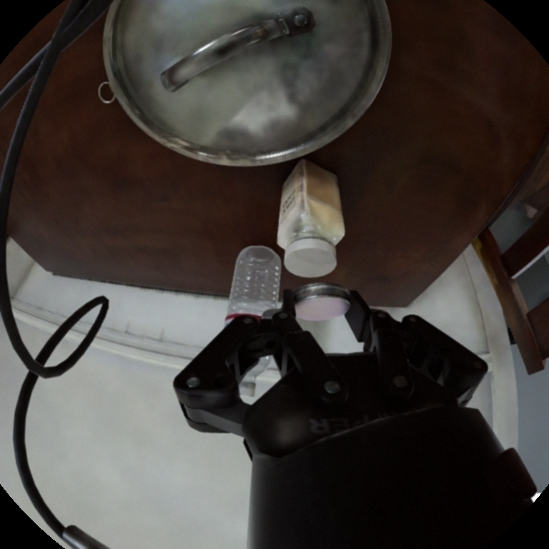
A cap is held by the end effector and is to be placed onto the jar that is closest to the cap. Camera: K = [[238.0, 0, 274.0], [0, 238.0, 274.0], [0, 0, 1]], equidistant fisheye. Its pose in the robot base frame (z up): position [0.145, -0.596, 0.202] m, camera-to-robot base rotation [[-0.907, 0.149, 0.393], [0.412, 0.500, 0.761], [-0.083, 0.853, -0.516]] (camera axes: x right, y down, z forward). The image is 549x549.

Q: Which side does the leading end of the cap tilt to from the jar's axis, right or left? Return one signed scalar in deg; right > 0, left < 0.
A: -3

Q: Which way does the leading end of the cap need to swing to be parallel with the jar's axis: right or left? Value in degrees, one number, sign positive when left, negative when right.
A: -3

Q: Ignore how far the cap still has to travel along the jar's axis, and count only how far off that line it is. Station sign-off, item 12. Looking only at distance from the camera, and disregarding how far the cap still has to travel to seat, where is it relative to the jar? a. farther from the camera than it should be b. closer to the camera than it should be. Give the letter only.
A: a

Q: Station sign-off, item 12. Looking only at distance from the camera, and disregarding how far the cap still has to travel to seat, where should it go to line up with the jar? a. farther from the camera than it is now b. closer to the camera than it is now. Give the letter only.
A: b

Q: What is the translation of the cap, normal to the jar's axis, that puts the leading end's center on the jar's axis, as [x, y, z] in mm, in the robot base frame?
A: [3.5, -12.1, 0.0]

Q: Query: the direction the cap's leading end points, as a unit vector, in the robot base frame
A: [0.05, -0.02, -1.00]

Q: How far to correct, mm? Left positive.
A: 7 mm

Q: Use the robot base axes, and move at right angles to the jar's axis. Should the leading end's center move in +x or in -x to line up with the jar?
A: +x

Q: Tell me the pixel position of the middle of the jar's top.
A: [310, 264]

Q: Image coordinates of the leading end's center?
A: [319, 296]

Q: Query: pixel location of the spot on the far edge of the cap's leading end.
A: [319, 308]

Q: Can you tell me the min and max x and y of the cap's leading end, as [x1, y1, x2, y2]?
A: [289, 281, 350, 308]

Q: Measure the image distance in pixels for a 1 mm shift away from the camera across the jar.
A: 0.8

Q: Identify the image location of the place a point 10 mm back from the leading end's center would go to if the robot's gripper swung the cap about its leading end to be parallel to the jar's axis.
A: [319, 309]

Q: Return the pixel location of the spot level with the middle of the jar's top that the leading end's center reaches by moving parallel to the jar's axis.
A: [319, 271]

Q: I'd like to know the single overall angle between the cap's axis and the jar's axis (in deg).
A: 3
